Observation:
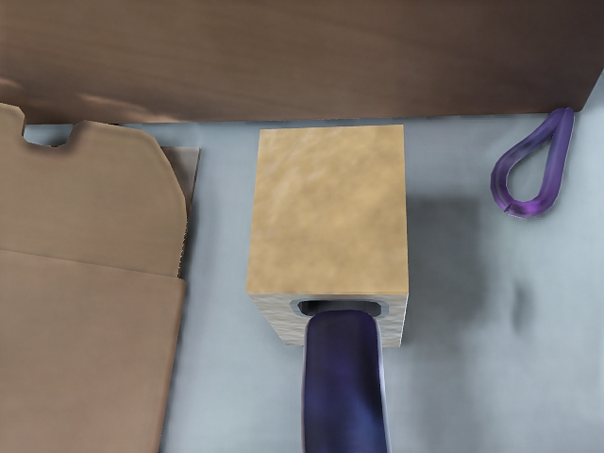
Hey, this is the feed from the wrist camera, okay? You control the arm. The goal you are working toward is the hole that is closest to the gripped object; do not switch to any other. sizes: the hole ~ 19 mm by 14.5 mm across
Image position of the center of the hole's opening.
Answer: (339, 309)
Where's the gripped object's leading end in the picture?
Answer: (341, 315)
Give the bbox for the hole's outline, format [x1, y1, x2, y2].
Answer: [297, 300, 381, 317]
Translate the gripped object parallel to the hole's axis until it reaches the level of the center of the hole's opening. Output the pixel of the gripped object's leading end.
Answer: (341, 305)
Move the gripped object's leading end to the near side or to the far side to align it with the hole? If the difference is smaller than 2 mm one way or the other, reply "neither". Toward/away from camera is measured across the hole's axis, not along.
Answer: far side
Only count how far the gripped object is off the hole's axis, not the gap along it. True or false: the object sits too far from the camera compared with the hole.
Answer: False
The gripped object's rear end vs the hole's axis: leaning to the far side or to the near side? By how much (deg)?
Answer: near side, 7°
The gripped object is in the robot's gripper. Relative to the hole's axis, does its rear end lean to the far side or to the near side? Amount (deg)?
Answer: near side, 7°
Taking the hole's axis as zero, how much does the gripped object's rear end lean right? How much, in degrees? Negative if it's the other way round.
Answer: 3
